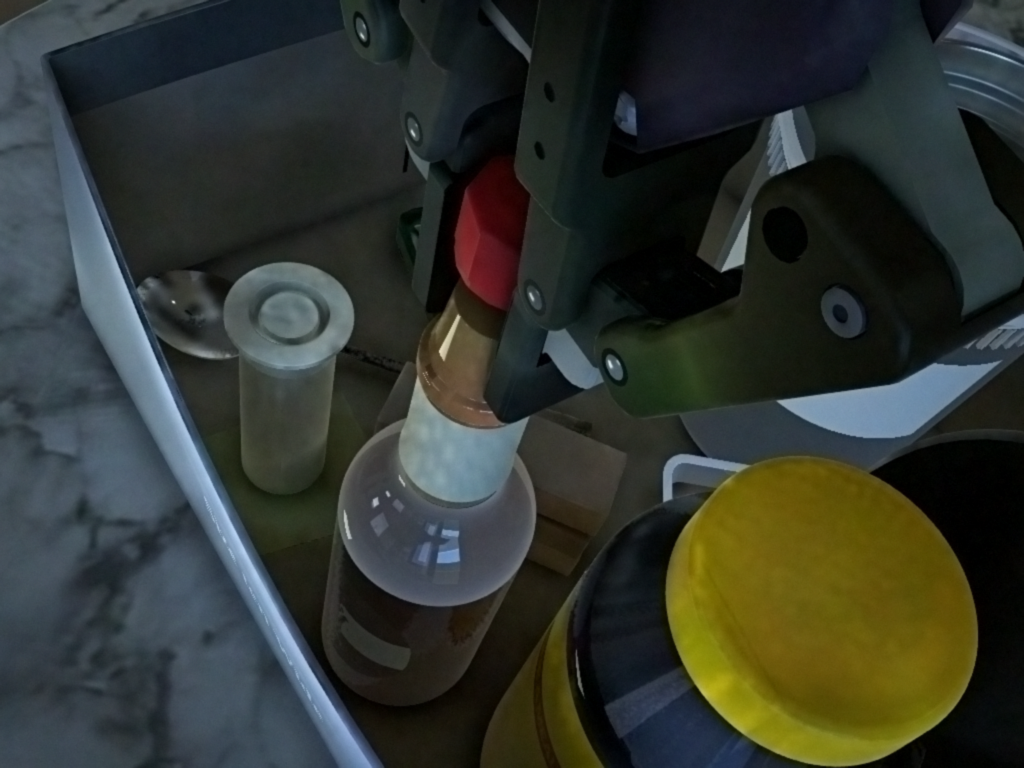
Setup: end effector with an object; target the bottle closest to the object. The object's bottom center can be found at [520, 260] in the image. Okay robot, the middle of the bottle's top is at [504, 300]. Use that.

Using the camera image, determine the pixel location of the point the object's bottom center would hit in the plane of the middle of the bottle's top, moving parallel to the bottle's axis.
[511, 288]

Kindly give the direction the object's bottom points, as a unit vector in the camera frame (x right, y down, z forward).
[-0.21, 0.53, 0.82]

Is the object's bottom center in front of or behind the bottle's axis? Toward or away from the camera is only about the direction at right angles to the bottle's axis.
behind

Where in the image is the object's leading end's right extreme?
[585, 281]
